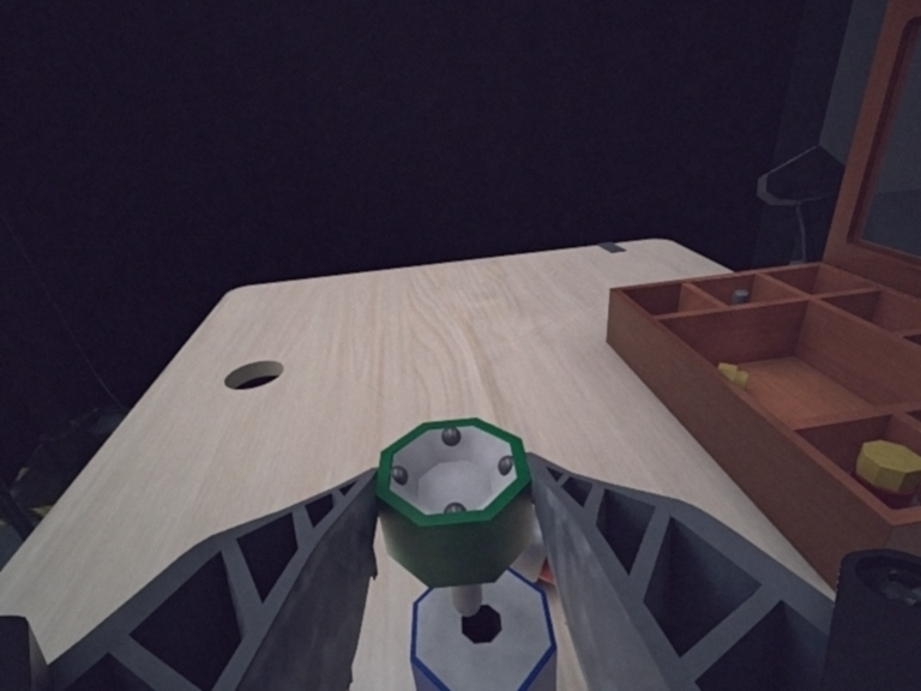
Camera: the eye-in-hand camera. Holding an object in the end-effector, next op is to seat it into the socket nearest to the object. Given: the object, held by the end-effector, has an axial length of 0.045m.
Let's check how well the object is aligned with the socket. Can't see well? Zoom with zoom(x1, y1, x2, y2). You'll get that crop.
zoom(400, 511, 580, 691)
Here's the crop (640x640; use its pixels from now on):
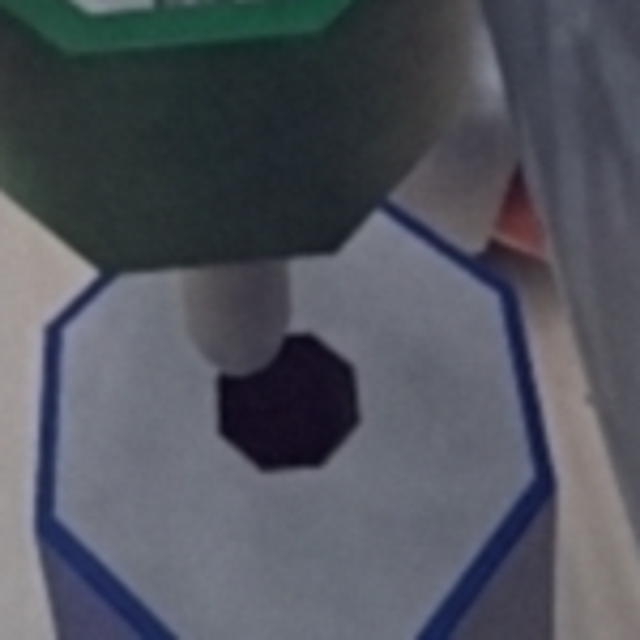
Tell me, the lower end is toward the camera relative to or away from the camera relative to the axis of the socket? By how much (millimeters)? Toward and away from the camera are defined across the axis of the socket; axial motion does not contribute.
toward, 2.0 mm
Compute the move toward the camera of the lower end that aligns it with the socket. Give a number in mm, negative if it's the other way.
-2.0
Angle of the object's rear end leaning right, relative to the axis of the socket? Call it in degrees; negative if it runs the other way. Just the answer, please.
0
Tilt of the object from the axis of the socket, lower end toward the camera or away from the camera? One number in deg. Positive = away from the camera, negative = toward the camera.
+1
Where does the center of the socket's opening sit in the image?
(287, 399)
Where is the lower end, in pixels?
(240, 337)
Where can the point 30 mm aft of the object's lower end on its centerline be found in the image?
(205, 23)
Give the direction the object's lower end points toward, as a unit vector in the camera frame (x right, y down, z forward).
[0.08, 0.88, 0.47]
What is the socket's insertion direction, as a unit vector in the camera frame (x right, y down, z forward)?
[0.08, 0.89, 0.46]
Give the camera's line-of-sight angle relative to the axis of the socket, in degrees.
33°
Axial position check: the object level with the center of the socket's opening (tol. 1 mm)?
no
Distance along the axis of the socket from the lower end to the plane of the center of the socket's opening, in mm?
10.3 mm
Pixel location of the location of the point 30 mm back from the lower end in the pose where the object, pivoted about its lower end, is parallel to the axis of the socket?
(206, 18)
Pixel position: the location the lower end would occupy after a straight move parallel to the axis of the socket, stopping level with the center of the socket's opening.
(250, 430)
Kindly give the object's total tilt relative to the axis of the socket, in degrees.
1°
